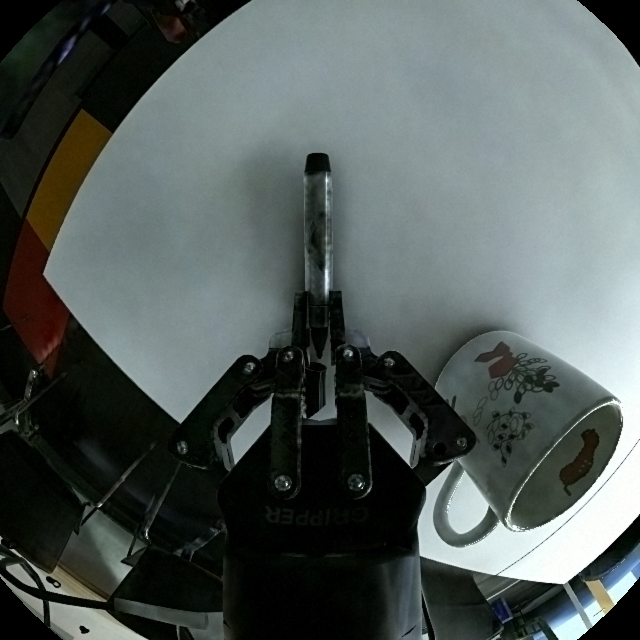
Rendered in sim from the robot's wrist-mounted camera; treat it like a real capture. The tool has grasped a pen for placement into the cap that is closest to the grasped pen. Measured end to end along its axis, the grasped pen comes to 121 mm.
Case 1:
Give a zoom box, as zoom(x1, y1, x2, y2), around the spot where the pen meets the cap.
zoom(270, 300, 370, 400)
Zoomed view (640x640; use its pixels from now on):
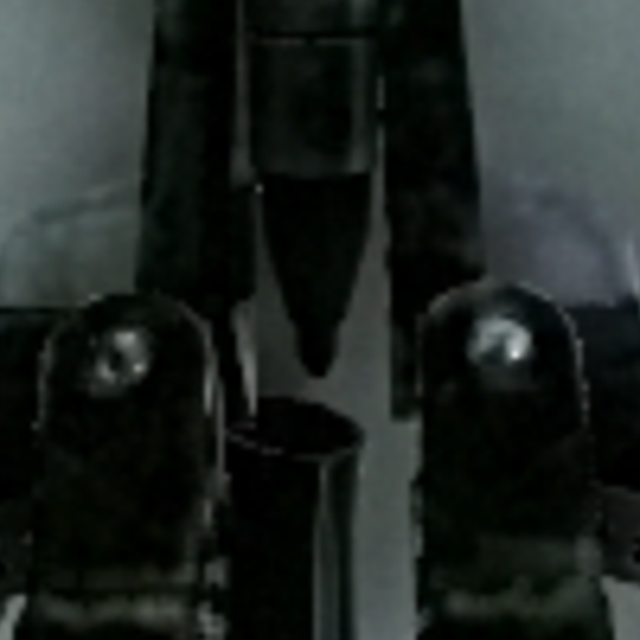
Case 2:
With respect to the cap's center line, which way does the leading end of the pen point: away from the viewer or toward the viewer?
away
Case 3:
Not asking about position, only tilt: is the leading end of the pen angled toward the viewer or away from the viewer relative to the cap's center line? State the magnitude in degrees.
away, 7°
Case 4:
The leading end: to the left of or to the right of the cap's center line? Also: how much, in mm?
right, 2.1 mm
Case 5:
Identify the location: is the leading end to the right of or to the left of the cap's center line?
right
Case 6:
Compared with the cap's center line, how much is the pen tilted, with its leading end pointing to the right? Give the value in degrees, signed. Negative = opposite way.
11
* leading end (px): [317, 378]
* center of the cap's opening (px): [286, 424]
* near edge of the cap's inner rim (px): [280, 451]
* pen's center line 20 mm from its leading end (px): [315, 186]
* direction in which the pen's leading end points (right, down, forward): [0.01, 0.95, 0.32]
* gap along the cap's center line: 3.8 mm
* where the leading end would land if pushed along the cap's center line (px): [310, 414]
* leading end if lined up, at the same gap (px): [293, 388]
